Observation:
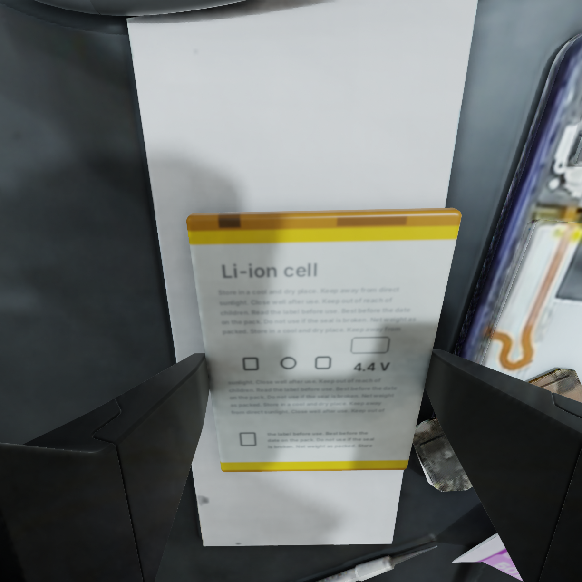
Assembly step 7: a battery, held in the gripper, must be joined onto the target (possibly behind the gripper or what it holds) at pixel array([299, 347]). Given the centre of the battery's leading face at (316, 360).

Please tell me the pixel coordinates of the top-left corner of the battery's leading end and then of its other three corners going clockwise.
(188, 212), (456, 206), (403, 460), (222, 463)
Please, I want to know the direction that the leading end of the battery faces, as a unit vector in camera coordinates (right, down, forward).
[0.00, -0.47, 0.88]
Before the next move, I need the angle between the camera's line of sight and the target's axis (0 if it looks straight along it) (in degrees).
29.7°
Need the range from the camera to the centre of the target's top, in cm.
13.9 cm
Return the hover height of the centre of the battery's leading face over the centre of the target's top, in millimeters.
26.6 mm
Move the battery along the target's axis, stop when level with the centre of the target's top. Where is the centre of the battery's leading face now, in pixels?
(308, 321)
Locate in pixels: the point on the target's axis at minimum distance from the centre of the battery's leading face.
(304, 389)
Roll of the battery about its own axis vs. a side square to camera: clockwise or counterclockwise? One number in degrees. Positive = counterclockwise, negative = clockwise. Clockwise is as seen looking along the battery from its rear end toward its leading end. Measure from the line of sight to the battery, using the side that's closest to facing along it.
-8.5
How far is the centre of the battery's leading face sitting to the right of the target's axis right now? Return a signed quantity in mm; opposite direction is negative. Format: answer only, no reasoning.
+4.9
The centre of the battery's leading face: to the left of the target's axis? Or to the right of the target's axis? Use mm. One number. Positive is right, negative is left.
+4.9
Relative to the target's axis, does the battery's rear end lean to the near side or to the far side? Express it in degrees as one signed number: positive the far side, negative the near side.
+5.3
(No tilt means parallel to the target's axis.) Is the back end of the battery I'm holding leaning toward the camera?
No.
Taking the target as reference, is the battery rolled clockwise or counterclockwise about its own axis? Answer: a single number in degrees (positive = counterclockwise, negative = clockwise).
+0.2
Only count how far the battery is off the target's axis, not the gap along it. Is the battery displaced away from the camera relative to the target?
No
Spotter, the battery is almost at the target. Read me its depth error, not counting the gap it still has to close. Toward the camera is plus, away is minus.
+9.9 mm
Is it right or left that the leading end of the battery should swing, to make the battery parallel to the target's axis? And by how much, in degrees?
left, 1.5°
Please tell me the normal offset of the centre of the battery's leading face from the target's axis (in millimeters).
11.0 mm
